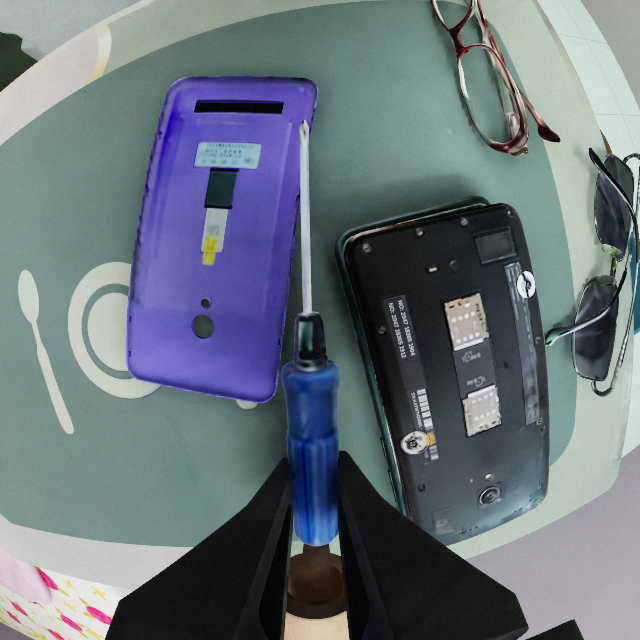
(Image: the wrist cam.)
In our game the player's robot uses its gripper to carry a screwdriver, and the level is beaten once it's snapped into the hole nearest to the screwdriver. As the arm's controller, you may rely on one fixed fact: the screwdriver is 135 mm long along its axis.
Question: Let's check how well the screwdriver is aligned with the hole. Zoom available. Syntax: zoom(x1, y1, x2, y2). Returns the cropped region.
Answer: zoom(180, 390, 430, 640)
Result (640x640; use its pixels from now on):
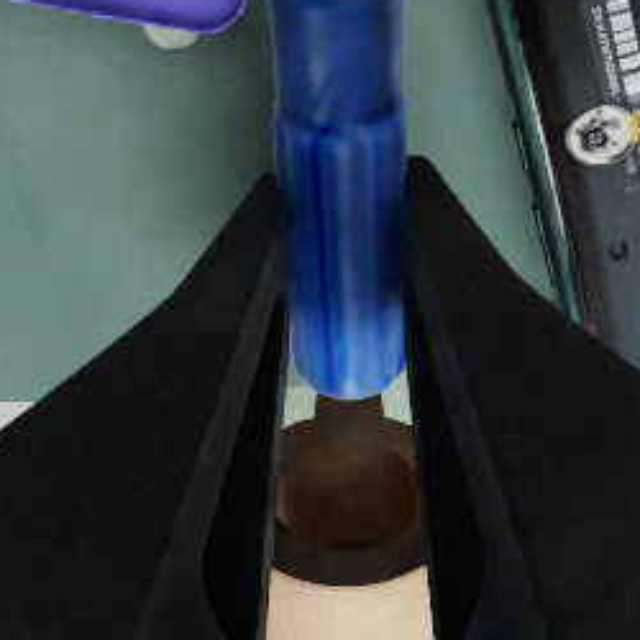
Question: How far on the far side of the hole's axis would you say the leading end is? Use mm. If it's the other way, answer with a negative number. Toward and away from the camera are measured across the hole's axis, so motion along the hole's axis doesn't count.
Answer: 15.6
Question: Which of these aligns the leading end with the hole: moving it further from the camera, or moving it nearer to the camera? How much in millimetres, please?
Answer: 15.6 mm nearer
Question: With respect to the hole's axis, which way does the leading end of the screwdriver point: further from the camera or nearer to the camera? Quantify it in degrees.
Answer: 5 deg further
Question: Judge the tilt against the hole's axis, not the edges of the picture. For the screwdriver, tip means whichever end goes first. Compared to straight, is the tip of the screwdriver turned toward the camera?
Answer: No
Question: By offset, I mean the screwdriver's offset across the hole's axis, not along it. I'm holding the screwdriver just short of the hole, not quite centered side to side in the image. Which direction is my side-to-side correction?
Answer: Leftward.
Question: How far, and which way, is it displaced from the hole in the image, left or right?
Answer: 1.3 mm right
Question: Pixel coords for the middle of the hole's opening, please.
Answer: (347, 493)
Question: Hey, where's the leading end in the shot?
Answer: (350, 369)
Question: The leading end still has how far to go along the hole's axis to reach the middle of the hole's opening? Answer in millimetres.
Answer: 11.5 mm
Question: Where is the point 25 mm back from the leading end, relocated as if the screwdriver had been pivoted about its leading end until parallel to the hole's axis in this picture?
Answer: (344, 239)
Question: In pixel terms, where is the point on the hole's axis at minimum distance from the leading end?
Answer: (344, 446)
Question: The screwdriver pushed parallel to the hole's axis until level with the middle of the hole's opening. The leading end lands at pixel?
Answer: (352, 417)
